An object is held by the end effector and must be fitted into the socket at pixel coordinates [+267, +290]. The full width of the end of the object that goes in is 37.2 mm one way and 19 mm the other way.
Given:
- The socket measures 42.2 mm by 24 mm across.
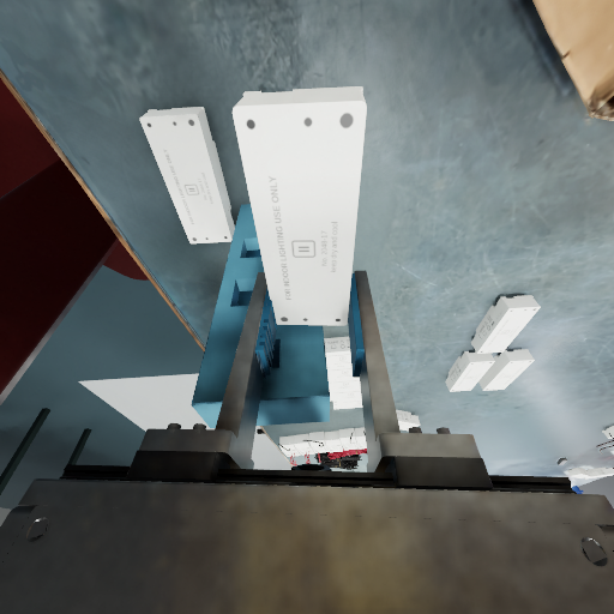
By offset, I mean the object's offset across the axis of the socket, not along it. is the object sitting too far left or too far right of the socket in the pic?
too far right

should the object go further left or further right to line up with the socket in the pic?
further left

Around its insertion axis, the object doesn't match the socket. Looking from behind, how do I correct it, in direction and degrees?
Counter-clockwise by 6°

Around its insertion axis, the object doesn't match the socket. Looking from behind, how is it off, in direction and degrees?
Clockwise by 6°

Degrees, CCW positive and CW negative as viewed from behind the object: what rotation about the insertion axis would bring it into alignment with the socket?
6°

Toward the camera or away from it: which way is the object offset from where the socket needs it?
Toward

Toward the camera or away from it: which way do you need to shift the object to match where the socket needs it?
Away

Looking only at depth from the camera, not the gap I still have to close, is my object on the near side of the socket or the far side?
It's on the near side.
